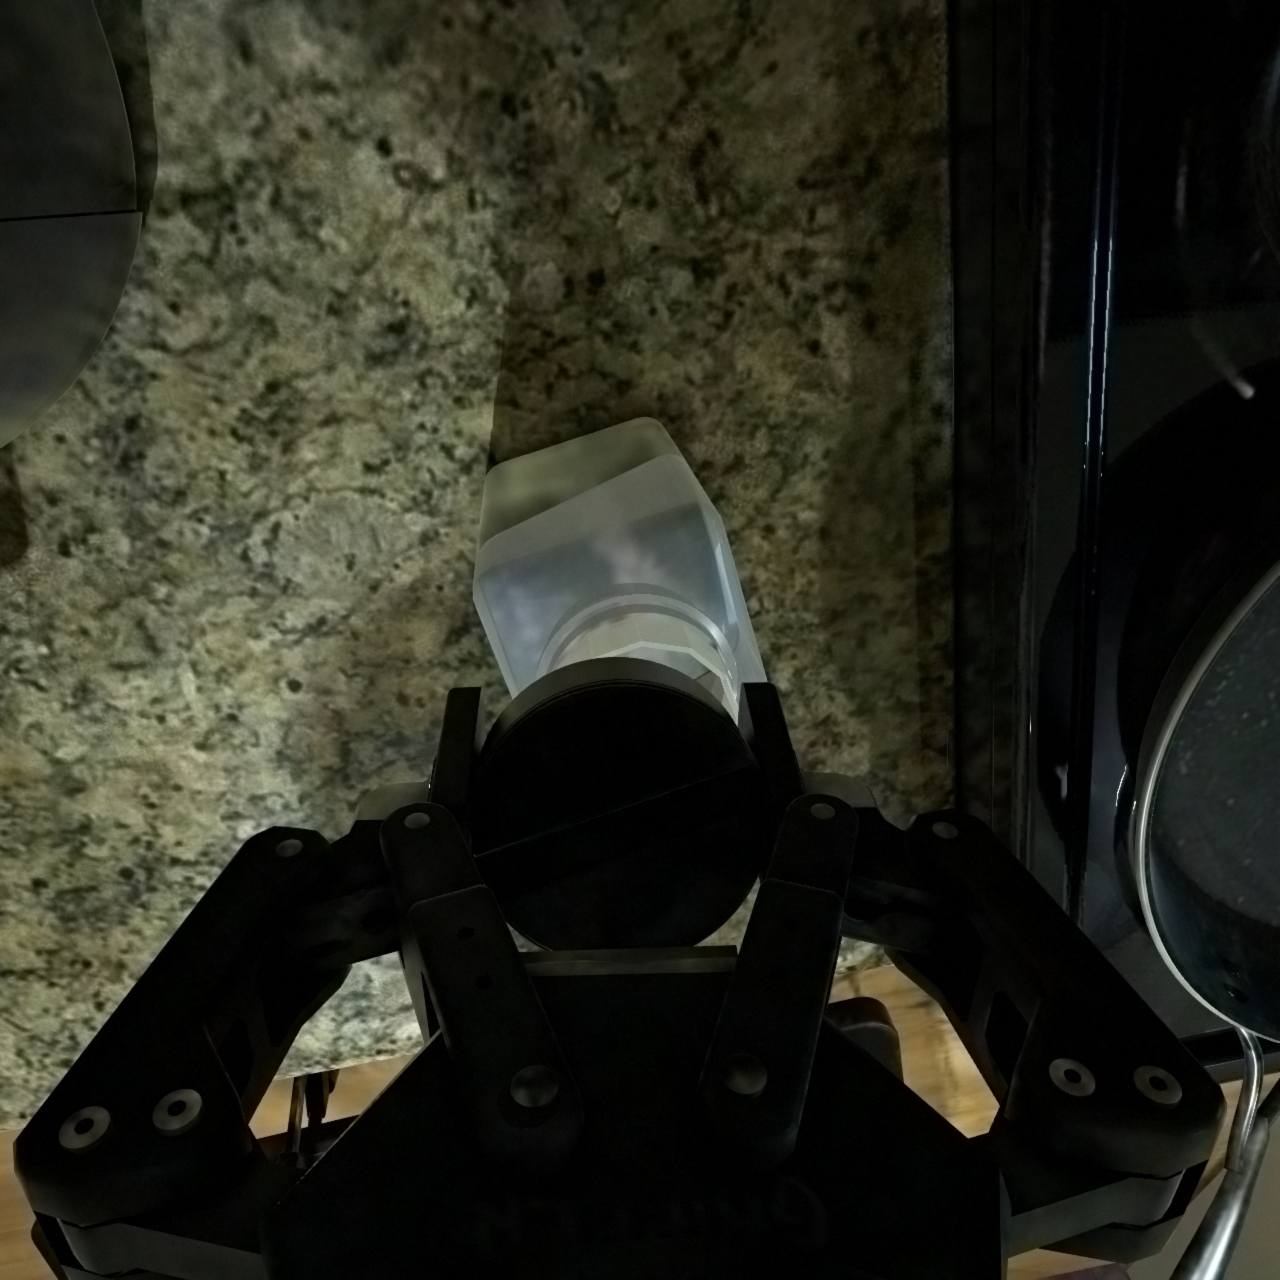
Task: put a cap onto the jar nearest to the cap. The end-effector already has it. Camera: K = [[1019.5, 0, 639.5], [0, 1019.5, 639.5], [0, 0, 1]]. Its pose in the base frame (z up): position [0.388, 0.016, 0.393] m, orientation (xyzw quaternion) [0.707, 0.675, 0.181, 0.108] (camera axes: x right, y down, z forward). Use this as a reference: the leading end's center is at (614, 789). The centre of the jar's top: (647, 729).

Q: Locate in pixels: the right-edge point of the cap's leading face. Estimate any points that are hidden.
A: (748, 760)
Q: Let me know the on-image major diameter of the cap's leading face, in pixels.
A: 276 px
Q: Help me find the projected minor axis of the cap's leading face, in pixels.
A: 256 px
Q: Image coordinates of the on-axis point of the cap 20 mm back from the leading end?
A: (621, 832)
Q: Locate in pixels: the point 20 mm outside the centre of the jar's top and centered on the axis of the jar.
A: (657, 771)
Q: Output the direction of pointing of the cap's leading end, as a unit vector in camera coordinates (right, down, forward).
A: [-0.09, -0.23, 0.97]
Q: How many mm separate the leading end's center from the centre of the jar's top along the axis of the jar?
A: 51.0 mm
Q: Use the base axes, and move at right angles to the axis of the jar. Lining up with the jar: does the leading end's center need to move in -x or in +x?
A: +x
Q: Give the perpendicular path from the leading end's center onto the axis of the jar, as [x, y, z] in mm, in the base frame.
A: [15.6, 12.2, 0.0]
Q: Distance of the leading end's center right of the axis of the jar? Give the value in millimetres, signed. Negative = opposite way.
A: -9.6
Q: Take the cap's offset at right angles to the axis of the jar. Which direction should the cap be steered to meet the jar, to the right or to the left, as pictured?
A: It should be steered to the right.
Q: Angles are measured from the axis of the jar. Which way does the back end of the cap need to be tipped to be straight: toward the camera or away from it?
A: The back end needs to be tipped away from the camera.
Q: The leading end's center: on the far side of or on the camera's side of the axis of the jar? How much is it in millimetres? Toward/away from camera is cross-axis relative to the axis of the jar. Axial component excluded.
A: camera's side, 17.2 mm
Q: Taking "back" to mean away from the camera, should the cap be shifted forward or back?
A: back
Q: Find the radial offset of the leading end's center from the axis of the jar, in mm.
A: 19.8 mm
